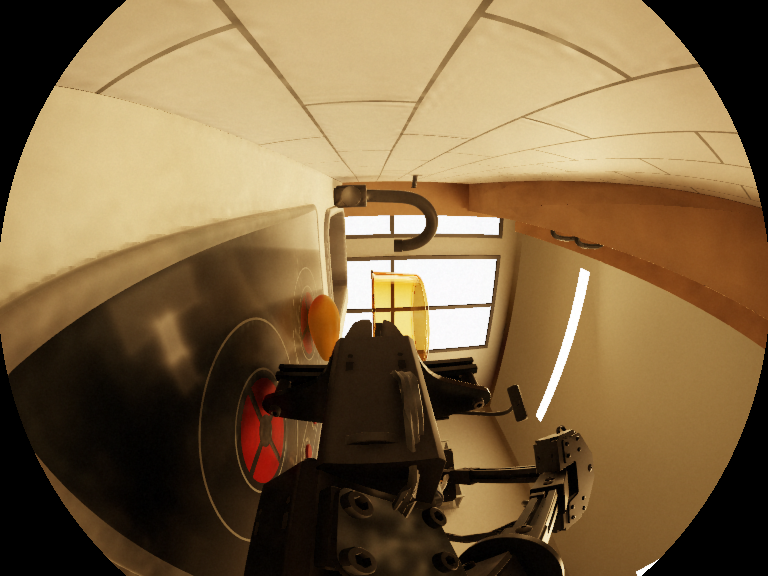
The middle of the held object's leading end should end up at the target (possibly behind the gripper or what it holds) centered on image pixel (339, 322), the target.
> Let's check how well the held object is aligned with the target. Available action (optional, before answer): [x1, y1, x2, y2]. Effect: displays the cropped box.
[270, 220, 450, 400]
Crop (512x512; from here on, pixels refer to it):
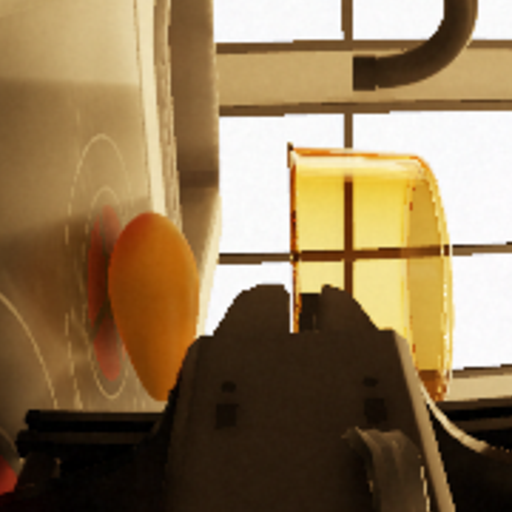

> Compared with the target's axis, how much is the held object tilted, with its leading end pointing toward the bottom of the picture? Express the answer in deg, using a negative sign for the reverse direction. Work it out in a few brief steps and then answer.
Leading end at (291, 294)
30 mm back along its center line: (398, 290)
If it were straight, that would be at (398, 290)
The difference has a component of 0.3 px toward the bottom of the picture
At about 3.53 px/mm, that's 0.3 / 3.53 = 0.1 mm
Its tail end leans asin(0.1 / 30) = 0° that way
=> 0
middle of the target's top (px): (198, 291)
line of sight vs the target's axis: 83°
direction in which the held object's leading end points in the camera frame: [-1.00, 0.03, -0.05]
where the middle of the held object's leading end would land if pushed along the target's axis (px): (197, 297)
